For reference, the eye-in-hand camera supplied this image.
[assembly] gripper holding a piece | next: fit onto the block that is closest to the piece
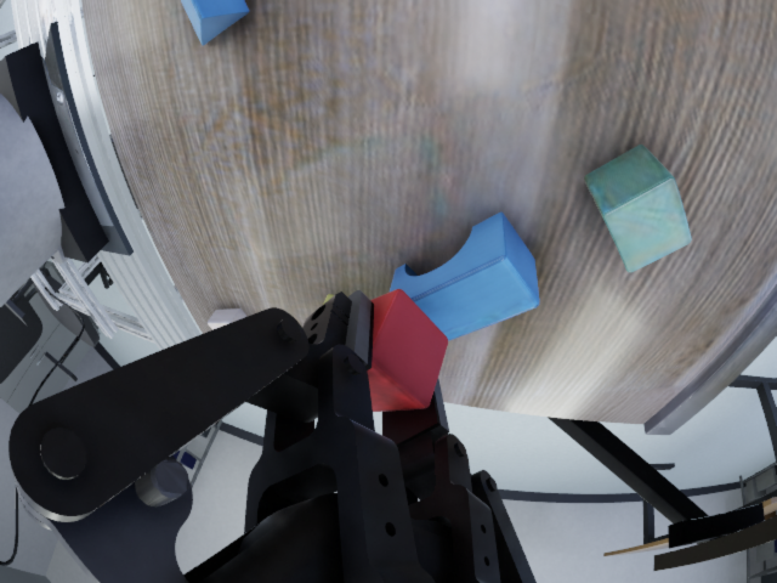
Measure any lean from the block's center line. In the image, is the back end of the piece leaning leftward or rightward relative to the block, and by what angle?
Leftward, 7°
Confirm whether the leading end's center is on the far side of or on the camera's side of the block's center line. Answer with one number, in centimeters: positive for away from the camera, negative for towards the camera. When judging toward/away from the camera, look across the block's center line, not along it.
-0.3
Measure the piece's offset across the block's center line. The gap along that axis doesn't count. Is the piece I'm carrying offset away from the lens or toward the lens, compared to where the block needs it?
It's offset toward the lens.
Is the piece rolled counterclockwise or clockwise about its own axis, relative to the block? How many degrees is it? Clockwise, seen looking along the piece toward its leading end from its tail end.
0 degrees
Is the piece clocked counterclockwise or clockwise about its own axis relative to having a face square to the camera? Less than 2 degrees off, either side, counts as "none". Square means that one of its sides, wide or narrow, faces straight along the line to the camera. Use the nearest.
Clockwise
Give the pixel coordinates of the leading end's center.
(397, 323)
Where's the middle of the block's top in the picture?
(458, 311)
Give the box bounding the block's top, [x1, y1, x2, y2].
[381, 255, 541, 351]
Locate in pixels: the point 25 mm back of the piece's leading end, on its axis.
(373, 377)
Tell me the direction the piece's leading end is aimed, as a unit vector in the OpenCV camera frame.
[0.34, -0.68, 0.65]
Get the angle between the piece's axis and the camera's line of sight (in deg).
54 degrees
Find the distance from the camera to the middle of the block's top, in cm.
14.0 cm
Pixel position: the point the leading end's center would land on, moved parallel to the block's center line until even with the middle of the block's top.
(404, 296)
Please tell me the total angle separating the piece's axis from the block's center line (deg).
7 degrees
